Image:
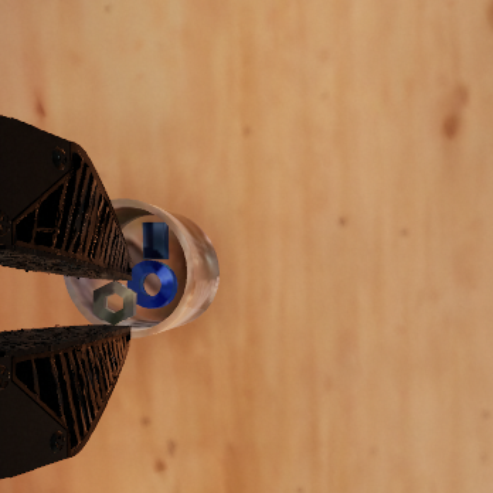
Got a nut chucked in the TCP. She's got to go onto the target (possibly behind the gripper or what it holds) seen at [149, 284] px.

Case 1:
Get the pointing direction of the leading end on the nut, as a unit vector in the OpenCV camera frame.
[-0.19, -0.08, 0.98]
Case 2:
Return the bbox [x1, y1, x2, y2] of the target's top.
[126, 260, 172, 308]
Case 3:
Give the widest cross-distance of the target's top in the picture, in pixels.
49
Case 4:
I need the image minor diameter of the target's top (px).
45
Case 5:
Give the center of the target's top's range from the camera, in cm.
23.1 cm
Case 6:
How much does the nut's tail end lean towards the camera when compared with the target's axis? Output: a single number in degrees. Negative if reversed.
18
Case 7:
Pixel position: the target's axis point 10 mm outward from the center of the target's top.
x=135, y=283
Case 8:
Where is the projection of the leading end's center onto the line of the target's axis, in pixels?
x=114, y=282
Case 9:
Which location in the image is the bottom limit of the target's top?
x=149, y=308
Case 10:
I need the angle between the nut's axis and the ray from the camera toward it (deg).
10
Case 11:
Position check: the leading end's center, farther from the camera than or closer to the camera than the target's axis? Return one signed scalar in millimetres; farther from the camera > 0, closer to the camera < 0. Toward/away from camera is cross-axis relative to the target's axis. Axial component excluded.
-0.7
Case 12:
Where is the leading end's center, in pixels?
x=116, y=302
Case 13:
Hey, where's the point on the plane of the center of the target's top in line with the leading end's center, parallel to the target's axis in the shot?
x=151, y=303
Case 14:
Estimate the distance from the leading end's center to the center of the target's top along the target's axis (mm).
23.0
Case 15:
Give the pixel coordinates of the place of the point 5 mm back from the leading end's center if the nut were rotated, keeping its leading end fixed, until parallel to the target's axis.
x=108, y=302
